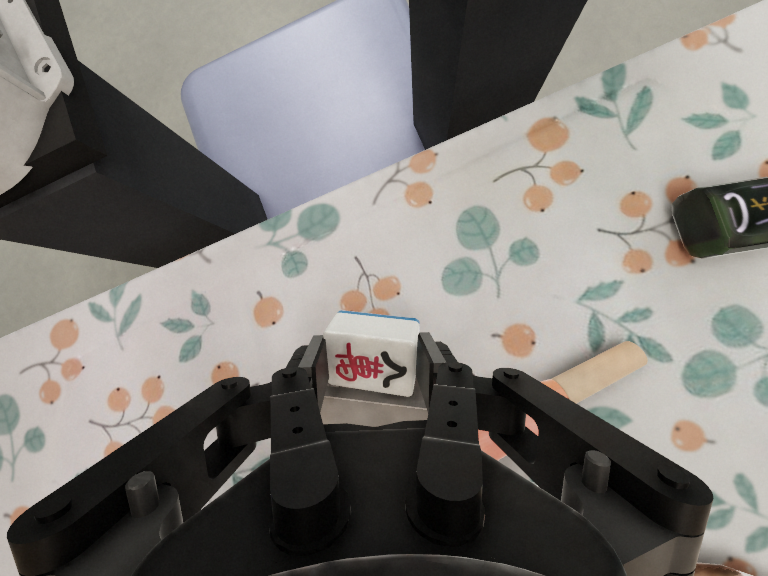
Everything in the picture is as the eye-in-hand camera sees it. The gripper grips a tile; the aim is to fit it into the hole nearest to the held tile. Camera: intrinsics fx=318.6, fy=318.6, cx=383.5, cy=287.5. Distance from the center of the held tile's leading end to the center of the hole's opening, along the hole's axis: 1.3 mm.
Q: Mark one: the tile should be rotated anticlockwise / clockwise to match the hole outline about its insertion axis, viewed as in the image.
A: anticlockwise
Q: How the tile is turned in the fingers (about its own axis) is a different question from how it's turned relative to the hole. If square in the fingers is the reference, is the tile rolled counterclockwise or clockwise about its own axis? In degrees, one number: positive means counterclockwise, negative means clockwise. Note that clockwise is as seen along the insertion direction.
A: -15.0
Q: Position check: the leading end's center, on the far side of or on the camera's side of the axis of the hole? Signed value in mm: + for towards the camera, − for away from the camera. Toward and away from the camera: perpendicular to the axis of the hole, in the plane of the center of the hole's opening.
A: +2.7
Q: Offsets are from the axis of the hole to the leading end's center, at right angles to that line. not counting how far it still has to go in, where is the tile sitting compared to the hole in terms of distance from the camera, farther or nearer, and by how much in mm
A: nearer, 2.7 mm
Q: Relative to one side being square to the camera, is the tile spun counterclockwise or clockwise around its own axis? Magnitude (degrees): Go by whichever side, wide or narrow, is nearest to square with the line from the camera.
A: 14.4° clockwise
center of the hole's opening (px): [373, 375]
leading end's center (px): [373, 377]
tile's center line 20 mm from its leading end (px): [373, 345]
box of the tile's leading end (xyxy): [327, 359, 417, 398]
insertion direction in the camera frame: [-0.02, 0.91, 0.42]
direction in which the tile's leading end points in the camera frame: [0.00, 0.90, 0.43]
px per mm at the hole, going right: 1.9
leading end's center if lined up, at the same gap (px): [373, 373]
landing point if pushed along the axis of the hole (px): [373, 379]
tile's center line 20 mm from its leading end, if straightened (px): [374, 345]
